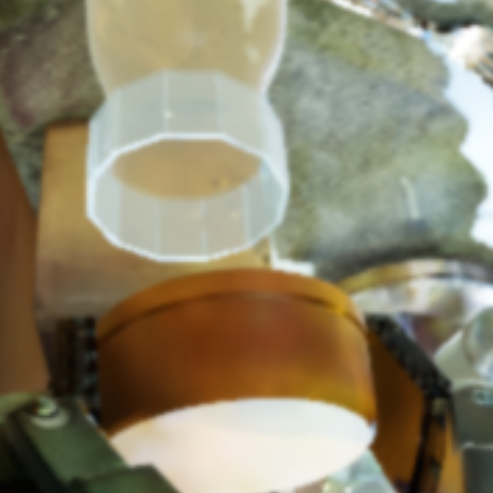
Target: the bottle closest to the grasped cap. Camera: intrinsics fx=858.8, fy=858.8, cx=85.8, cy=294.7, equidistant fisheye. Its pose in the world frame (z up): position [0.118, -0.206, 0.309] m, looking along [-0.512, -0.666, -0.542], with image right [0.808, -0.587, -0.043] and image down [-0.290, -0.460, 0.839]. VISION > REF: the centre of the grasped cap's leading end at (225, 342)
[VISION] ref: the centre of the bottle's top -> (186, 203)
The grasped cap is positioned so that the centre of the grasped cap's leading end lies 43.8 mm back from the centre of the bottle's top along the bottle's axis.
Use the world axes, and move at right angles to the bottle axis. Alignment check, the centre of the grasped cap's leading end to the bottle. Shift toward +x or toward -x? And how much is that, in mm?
-x, 11.3 mm
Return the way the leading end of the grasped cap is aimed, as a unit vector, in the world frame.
[-0.04, 0.03, -1.00]
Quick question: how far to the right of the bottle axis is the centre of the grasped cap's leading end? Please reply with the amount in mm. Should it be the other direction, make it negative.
7.0
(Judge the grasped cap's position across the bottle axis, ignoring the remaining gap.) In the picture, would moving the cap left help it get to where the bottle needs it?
Yes
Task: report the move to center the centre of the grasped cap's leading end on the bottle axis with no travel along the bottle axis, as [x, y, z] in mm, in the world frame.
[-11.3, -6.4, 0.0]
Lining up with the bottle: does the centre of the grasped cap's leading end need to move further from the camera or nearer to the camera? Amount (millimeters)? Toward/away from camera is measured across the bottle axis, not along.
Further, 10.9 mm
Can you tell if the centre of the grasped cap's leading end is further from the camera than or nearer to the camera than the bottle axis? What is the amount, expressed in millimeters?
Nearer, 10.9 mm
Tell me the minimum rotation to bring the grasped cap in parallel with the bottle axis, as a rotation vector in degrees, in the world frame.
[-2, -2, 0]
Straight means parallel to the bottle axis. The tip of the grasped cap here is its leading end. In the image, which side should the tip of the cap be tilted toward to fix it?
Right
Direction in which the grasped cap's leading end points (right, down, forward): [-0.01, -0.84, 0.54]
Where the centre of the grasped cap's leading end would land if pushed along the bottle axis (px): (216, 170)
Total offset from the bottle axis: 13.0 mm
